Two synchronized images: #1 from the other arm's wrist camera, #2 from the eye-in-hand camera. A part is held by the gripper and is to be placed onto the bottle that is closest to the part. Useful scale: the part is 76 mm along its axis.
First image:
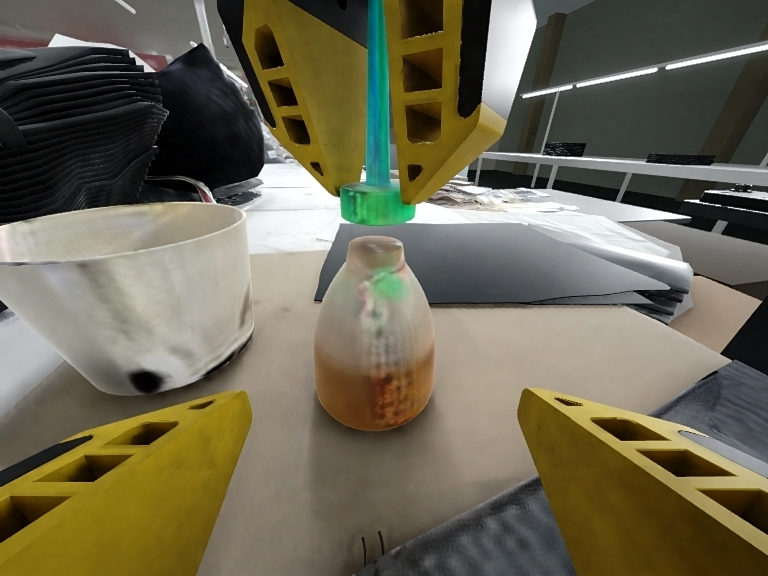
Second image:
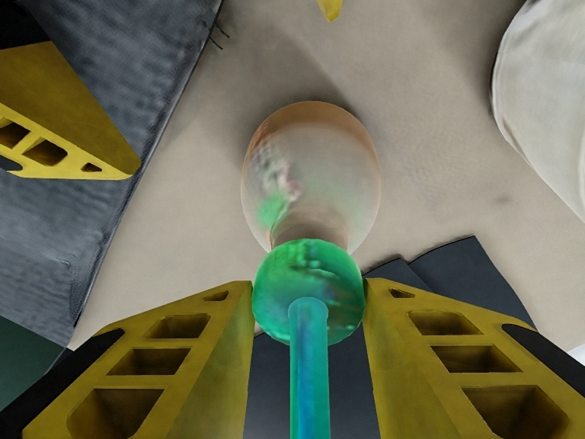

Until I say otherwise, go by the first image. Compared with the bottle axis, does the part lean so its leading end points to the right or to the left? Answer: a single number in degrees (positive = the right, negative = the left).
1.3
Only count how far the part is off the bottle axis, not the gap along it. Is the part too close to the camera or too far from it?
Too far
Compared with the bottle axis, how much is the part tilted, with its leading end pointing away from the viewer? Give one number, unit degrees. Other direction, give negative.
0.8
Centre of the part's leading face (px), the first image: [378, 216]
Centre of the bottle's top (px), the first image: [375, 243]
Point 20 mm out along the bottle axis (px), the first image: [376, 197]
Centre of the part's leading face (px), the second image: [308, 282]
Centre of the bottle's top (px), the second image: [308, 255]
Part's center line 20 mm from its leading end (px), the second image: [308, 332]
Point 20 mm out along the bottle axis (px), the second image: [307, 296]
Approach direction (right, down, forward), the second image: [0.05, -0.49, 0.87]
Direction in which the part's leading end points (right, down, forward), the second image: [0.04, -0.47, 0.88]
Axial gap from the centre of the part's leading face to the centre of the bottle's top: 12 mm
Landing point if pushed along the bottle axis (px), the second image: [308, 259]
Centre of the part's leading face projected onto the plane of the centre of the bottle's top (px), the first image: [377, 242]
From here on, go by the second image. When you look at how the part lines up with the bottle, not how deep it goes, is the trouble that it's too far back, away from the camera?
Yes
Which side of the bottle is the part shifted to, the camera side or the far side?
The far side, 2 mm.
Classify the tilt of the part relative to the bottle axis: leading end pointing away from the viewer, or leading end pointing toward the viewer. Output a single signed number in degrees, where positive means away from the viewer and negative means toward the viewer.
1.4
